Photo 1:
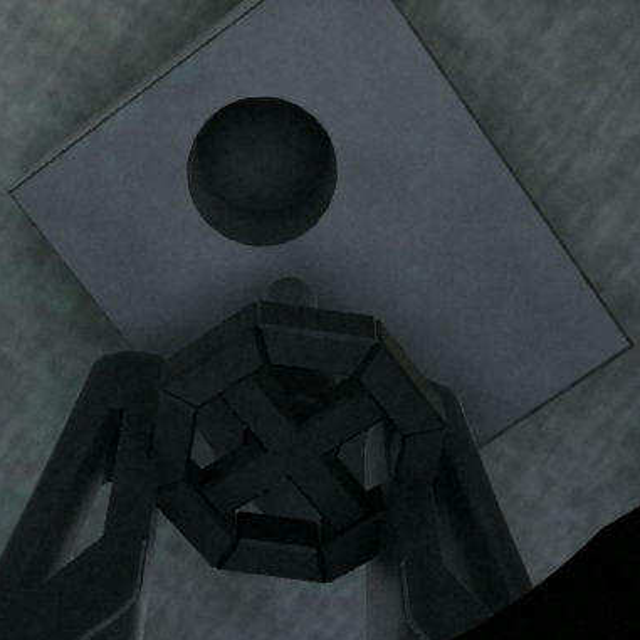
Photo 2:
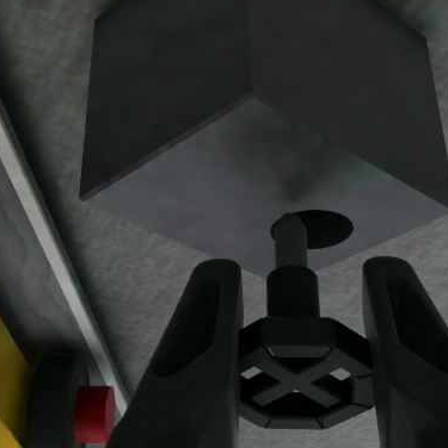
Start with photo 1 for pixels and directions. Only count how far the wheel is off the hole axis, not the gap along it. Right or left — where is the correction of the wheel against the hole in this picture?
Left

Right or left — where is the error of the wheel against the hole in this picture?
Right

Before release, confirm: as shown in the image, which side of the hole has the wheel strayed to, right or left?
Right

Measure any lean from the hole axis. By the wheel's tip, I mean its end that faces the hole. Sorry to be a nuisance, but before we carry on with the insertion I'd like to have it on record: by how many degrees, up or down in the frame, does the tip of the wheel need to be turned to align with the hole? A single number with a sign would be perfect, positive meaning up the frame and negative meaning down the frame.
-11.5°

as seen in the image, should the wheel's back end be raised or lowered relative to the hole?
it should be raised.

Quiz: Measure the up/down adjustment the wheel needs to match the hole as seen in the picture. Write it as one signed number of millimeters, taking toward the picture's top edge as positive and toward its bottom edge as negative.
+9.5 mm

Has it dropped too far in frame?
Yes
